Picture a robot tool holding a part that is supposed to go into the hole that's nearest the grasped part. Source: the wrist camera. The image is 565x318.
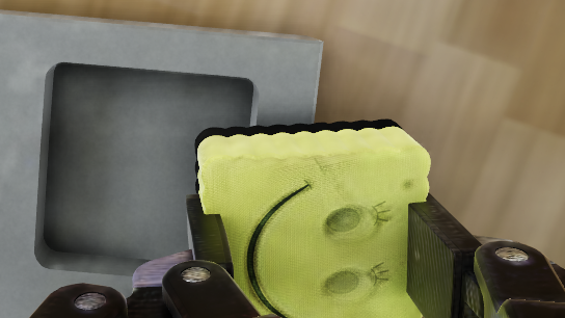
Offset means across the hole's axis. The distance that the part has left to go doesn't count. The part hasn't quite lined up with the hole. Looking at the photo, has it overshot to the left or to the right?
It has overshot to the right.
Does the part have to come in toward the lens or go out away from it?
in
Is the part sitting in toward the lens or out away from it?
out
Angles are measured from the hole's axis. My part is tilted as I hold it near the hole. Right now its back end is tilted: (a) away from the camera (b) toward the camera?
a
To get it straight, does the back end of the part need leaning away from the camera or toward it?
Toward the camera
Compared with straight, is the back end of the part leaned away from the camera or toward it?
Away from the camera
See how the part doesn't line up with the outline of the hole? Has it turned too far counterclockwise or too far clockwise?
counterclockwise
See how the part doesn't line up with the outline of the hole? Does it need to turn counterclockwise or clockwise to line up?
clockwise
